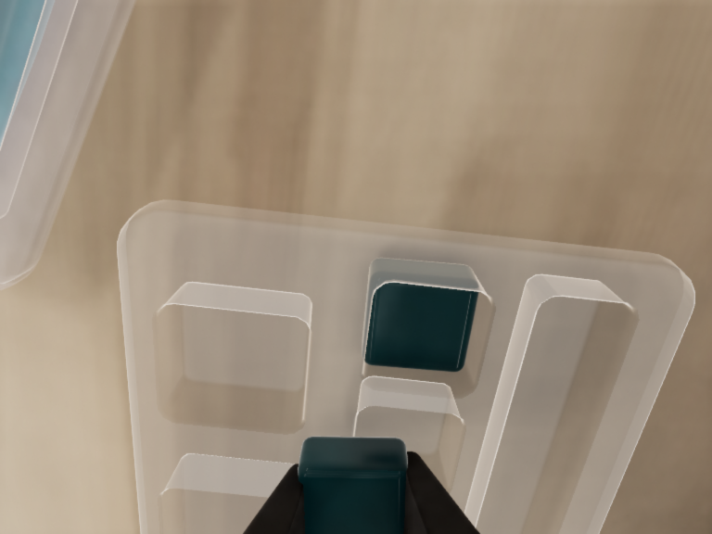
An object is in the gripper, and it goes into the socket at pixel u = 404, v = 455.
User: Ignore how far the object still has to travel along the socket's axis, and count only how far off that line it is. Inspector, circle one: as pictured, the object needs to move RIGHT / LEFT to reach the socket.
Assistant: Right
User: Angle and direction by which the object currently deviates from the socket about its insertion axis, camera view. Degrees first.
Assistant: 7° counterclockwise
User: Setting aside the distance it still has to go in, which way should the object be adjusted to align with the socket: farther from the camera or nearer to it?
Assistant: Nearer
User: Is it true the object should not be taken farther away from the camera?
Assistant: Yes
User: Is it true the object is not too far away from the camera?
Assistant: No
